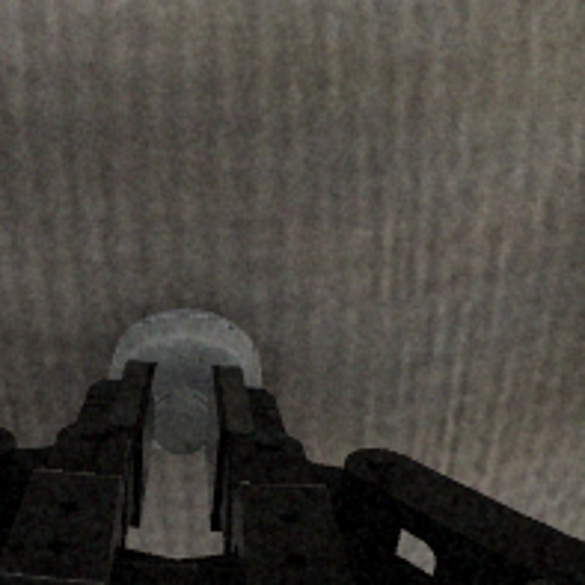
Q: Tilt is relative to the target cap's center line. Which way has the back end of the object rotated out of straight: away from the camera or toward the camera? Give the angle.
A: Toward the camera, 8°
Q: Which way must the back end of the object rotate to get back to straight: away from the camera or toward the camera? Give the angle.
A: Away from the camera, 8°
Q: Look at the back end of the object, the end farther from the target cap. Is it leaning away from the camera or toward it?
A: Toward it
